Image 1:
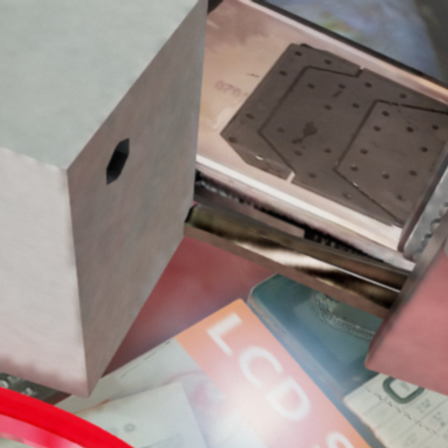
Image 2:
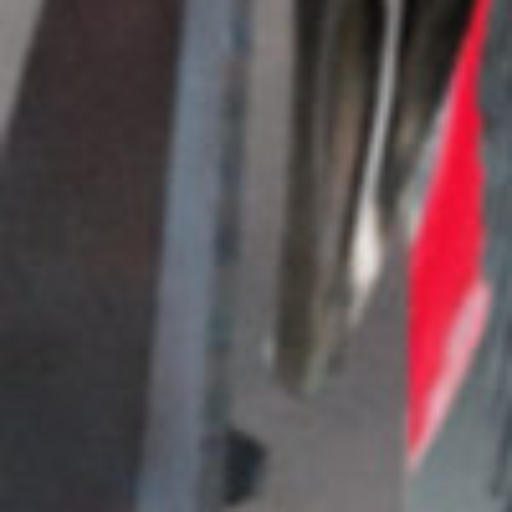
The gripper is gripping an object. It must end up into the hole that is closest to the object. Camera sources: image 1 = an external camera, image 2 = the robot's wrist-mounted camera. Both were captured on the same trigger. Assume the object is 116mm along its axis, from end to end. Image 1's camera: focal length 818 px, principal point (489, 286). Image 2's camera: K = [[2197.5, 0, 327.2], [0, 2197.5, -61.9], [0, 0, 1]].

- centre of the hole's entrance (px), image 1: (118, 161)
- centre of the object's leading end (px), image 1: (188, 218)
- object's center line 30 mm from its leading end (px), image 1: (373, 282)
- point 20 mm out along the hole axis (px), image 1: (243, 206)
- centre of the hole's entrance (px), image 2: (212, 466)
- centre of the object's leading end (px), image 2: (303, 366)
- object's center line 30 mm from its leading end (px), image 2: (350, 104)
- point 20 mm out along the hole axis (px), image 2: (235, 323)
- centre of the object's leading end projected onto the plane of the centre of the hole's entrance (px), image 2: (283, 458)
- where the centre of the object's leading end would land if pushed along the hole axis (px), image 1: (102, 187)
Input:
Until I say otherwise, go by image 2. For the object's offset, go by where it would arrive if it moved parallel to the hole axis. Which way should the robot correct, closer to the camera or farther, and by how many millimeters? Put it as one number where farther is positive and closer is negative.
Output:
-1.6 mm
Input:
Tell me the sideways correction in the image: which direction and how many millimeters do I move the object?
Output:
Left, 5.0 mm
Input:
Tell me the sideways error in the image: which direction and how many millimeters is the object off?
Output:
Right, 5.0 mm
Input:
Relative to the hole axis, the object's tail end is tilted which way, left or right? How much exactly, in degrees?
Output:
left, 1°
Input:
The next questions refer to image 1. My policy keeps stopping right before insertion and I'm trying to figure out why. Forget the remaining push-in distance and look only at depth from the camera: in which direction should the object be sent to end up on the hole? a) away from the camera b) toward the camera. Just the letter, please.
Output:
a
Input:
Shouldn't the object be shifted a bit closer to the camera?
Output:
No
